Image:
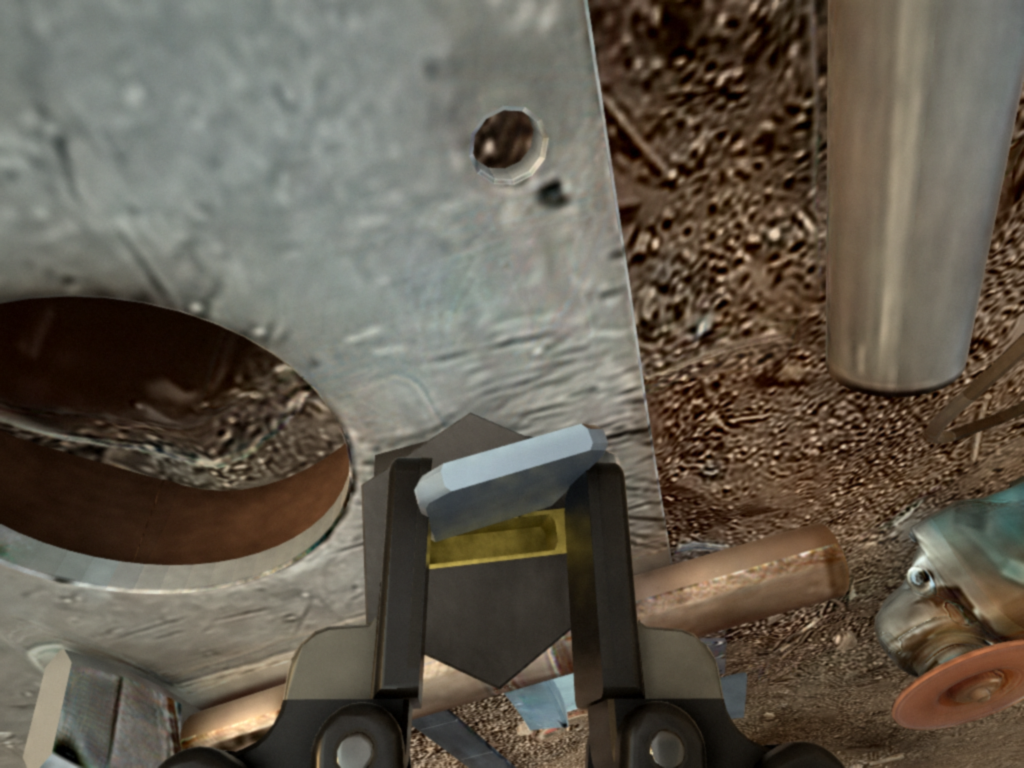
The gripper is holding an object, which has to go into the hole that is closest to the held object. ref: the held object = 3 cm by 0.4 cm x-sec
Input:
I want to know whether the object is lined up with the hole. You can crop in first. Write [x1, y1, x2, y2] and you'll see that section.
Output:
[360, 320, 620, 580]
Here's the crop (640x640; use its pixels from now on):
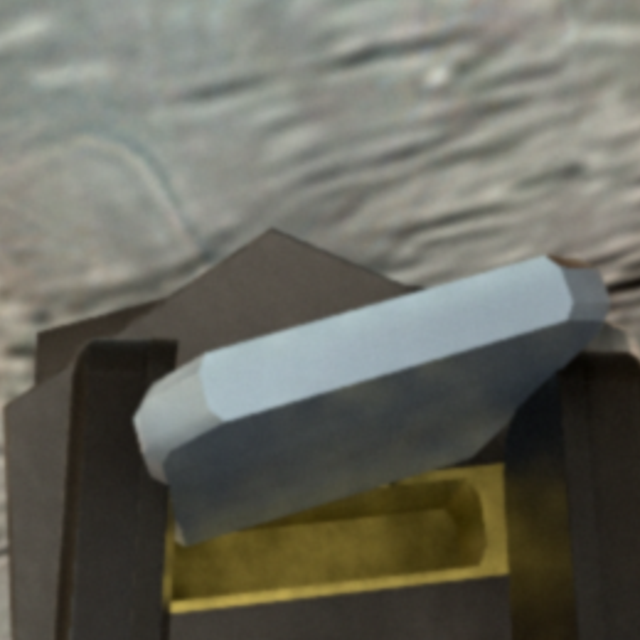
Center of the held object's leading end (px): (324, 481)
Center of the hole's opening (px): (305, 540)
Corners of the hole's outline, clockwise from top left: (117, 515), (477, 476), (490, 564), (123, 607)
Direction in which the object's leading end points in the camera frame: [-0.09, 0.32, 0.94]
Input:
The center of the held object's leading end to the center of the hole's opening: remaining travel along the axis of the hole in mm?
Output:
Unclear from nearly end-on: roughly 0 to 5 mm. A look from the side would help.
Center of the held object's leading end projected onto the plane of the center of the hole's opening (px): (323, 484)
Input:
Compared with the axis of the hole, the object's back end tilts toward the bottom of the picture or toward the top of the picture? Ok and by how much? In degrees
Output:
Down, 4 degrees
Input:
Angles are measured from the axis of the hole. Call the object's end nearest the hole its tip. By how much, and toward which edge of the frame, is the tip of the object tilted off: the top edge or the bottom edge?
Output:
4° toward the top edge
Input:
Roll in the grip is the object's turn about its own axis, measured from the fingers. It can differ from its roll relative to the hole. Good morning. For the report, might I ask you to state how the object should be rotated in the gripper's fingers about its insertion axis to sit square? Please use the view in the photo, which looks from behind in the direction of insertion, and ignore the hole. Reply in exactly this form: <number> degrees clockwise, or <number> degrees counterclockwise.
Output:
18 degrees clockwise
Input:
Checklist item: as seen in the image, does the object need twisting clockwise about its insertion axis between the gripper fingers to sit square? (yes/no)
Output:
Yes
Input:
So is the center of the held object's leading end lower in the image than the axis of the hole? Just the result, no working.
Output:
No
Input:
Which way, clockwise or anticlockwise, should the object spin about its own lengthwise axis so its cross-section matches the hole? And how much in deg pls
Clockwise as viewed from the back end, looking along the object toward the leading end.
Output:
Clockwise, 11 degrees
